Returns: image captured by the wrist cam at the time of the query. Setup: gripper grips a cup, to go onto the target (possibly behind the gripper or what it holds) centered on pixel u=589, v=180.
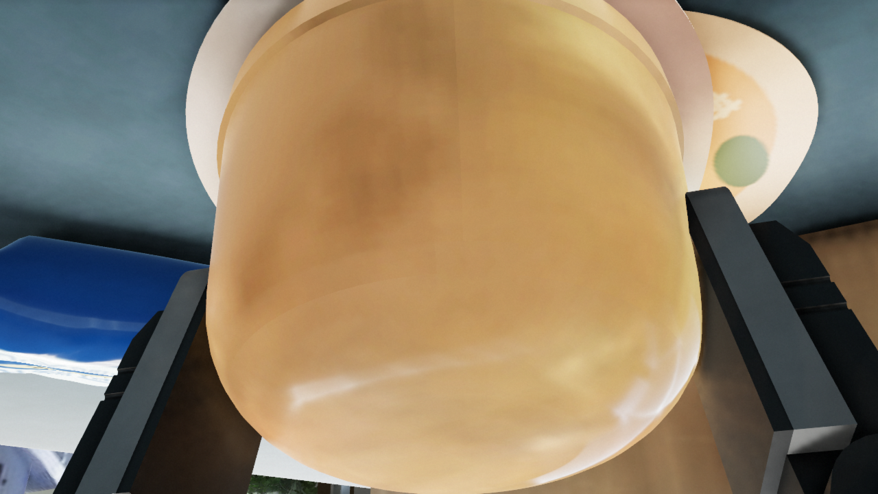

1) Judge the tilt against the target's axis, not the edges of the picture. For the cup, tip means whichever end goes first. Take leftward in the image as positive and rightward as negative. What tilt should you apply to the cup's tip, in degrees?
-2°

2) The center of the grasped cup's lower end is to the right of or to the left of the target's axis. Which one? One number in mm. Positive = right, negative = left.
-24

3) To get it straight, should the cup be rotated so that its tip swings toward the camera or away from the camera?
Toward the camera

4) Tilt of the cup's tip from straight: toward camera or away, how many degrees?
Away, 11°

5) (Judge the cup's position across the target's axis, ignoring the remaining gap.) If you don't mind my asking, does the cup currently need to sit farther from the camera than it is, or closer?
farther

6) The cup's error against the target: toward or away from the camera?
Toward

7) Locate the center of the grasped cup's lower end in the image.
[462, 172]

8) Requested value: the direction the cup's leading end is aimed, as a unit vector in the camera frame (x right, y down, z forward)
[-0.01, -0.78, 0.63]

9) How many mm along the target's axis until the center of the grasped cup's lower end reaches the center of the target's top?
9 mm

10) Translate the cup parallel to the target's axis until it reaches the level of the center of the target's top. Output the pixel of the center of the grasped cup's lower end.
[460, 131]

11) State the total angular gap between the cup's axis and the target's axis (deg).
11 deg
